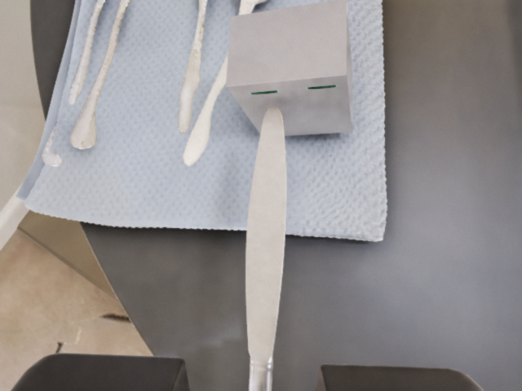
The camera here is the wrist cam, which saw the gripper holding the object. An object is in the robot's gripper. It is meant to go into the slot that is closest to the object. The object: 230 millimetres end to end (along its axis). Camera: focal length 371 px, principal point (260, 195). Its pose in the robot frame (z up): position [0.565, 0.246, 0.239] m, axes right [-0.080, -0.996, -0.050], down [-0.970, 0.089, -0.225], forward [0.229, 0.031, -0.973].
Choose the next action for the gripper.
Move the object 5 mm left and 5 mm towards the camera. Then slide it straight in.

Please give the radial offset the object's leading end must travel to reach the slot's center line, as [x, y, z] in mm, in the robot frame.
[0.6, 4.5, 5.6]

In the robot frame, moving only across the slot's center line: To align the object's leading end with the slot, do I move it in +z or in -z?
+z

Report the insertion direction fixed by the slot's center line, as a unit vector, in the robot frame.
[0.99, -0.13, 0.00]
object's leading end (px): (273, 106)
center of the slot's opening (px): (264, 92)
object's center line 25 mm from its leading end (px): (271, 154)
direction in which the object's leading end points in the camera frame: [0.05, -0.97, 0.25]
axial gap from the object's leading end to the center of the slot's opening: 4 mm
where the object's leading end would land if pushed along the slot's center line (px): (273, 98)
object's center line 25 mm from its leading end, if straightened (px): (271, 155)
